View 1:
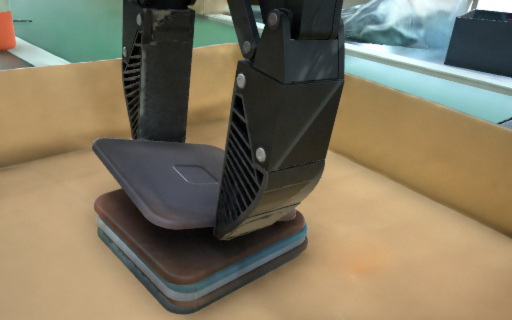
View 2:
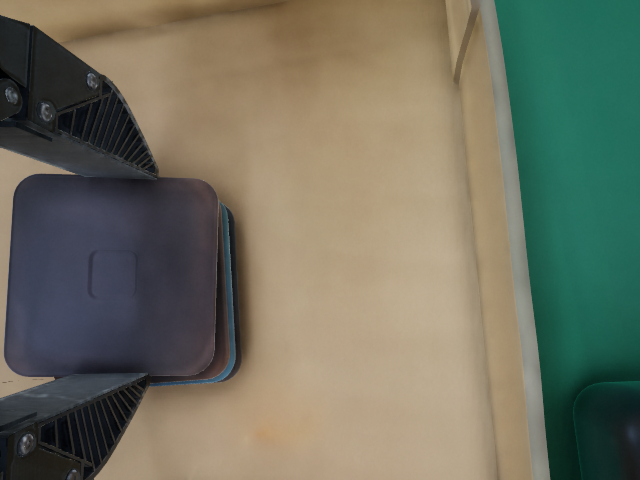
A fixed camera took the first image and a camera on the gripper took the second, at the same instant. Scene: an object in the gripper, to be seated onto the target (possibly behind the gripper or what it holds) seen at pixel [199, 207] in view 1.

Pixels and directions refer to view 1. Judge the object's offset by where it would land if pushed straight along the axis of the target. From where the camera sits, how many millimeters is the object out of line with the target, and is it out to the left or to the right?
2.9 mm, to the left
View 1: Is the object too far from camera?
Yes
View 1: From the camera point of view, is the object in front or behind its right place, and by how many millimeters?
Behind, 3.7 mm
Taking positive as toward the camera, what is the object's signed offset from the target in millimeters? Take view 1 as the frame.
-3.7 mm
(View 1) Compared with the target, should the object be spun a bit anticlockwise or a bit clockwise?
anticlockwise
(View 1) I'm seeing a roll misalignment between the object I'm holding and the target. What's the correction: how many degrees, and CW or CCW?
5.9° CCW
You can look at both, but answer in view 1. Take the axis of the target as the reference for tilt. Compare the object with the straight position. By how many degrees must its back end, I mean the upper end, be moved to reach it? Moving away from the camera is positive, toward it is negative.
-4.3°
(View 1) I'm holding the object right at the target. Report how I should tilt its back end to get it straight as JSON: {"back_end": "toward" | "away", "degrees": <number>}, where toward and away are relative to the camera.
{"back_end": "toward", "degrees": 4.3}
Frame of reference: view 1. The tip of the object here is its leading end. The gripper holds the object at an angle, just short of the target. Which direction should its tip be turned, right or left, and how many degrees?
Right, 14.4 degrees
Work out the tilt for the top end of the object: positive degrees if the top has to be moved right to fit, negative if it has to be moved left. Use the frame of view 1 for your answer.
-14.4°
